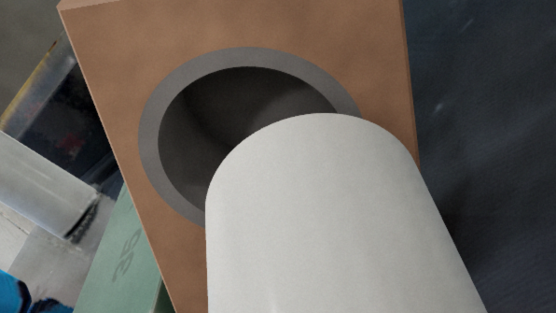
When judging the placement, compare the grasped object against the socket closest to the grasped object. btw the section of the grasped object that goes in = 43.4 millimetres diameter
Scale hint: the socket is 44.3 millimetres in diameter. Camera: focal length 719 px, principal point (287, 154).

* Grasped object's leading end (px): (314, 205)
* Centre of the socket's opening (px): (252, 151)
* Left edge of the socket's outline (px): (157, 145)
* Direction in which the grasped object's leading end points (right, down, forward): [-0.12, -0.54, 0.84]
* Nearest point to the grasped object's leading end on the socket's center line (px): (243, 220)
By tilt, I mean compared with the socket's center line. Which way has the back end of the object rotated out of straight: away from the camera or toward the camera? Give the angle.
Toward the camera, 2°
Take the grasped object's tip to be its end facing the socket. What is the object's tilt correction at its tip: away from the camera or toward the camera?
The tip needs 2° toward the camera.
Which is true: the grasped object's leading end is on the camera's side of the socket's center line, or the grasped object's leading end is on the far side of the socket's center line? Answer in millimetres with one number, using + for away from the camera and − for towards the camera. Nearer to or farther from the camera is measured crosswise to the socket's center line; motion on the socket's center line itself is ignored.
-5
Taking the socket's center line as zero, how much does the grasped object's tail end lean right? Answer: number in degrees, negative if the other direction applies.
8
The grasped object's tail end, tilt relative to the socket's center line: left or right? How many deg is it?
Right, 8°
